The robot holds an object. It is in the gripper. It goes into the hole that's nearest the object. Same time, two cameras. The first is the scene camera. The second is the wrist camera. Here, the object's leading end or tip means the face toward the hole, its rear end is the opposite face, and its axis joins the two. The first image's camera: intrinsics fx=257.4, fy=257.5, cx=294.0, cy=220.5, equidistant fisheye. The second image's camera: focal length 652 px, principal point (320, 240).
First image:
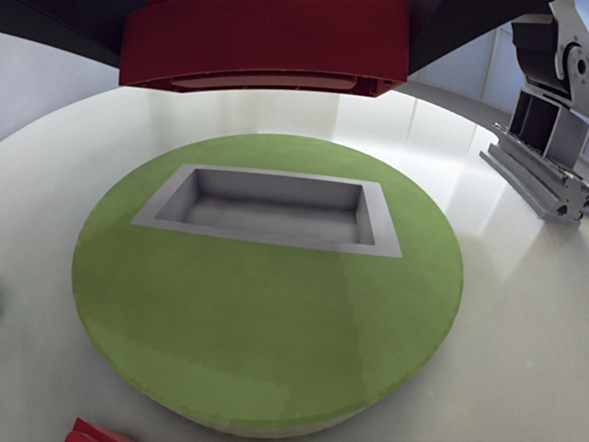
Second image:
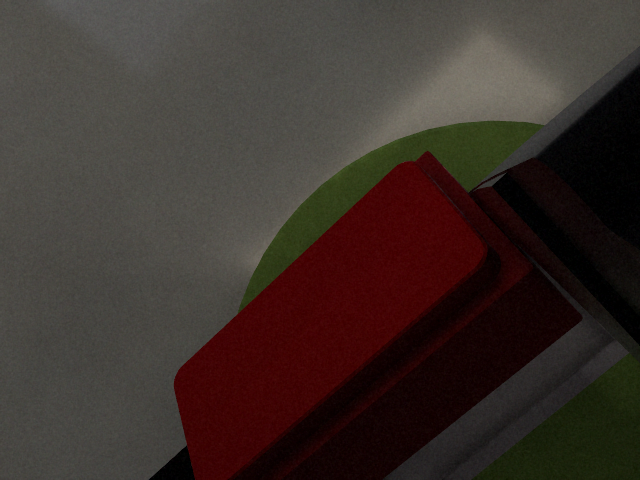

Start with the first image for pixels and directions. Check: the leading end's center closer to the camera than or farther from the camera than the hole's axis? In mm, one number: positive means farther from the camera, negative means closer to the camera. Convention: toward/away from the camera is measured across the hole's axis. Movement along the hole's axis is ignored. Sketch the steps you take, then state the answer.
The first image: leading end at (259, 81), hole at (267, 198)
The second image: leading end at (389, 370), hole at (451, 374)
Let g be the gap along the axis, d the offset away from the first image's camera, and s the offset to the right in the first image
s ≈ -2.7 mm
In the first image it looks 29.4 mm out along the axis: 0.83 g + 0.55 d + 0.01 s = 29.4
In the second image it looks 10.6 mm out along the axis: 0.3 g + 0.89 d - 0.34 s = 10.6
Solving: g = 36.4 mm, d = -1.4 mm
So: -1.4

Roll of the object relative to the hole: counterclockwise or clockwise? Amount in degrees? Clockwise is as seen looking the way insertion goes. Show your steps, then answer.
Across its leading end, its midline runs from (154, 89) to (388, 92)
Matched to the hole, that would run from (152, 89) to (387, 92)
So it's rolled about 2° clockwise
So: Clockwise, 2 degrees

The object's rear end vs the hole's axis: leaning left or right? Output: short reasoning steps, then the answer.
Leading end at (259, 81)
20 mm back along its center line: (264, 11)
If it were straight, that would be at (262, 4)
The difference has a component of 2.2 px right
At about 4.11 px/mm, that's 2.2 / 4.11 = 0.5 mm
Its rear end leans asin(0.5 / 20) = 1° that way, so its leading end points left
So: Right

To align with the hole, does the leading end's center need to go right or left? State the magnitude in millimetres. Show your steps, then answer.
Leading end at (259, 81), hole at (267, 198)
Gap along the axis ≈ 36.2 mm
Pushed straight in, it lands at (258, 201)
Its miss has a component of 8.6 px left
Scale that way ≈ 3.18 px/mm
Offset = 8.6 / 3.18 = 2.7 mm
So: Right, 2.7 mm

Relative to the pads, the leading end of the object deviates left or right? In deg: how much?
0 degrees

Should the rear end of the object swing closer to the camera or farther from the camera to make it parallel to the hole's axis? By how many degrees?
Closer, 17 degrees

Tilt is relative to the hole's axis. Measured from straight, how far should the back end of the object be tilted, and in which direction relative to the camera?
17°, toward the camera

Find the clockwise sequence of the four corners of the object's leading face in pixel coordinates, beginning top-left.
(117, 86), (408, 82), (375, 98), (181, 93)

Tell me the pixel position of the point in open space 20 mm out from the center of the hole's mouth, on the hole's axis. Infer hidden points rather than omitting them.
(268, 138)

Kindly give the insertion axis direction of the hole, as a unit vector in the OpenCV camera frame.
[-0.07, 0.78, 0.62]

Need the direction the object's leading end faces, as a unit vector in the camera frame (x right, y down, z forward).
[-0.06, 0.93, 0.37]

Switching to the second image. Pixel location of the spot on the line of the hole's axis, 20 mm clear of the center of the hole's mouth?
(422, 364)

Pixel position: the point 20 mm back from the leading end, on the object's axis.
(321, 332)

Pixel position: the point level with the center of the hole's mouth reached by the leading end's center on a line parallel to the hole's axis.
(448, 387)

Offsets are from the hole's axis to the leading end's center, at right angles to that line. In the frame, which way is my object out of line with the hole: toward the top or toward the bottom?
bottom

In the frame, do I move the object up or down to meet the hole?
up

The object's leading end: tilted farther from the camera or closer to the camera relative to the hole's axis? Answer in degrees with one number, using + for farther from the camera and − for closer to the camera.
-15

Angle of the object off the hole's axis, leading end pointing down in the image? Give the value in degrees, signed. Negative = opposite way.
8
